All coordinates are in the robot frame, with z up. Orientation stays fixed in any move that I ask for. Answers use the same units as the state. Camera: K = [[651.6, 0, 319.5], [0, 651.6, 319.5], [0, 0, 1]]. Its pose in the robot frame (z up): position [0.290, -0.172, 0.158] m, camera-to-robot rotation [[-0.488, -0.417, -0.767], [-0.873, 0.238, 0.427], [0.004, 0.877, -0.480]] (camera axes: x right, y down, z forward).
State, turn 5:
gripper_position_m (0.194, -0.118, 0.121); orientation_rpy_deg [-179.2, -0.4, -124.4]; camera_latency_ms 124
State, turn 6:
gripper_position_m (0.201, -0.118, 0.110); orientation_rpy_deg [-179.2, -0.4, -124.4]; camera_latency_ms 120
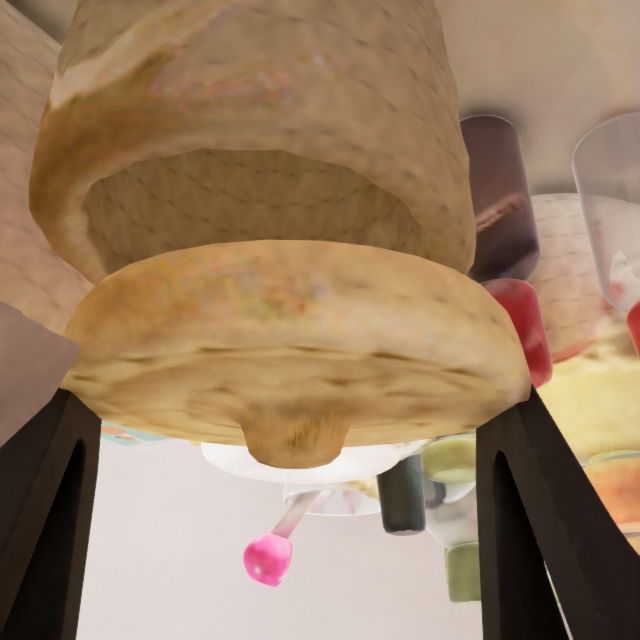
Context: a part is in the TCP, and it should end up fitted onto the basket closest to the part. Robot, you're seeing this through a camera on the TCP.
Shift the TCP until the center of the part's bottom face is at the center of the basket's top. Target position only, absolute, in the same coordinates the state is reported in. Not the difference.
(0.204, -0.113, 0.096)
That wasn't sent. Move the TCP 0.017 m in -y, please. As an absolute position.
(0.201, -0.135, 0.110)
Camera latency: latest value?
120 ms
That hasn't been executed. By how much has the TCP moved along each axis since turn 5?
(0.007, 0.000, -0.011)
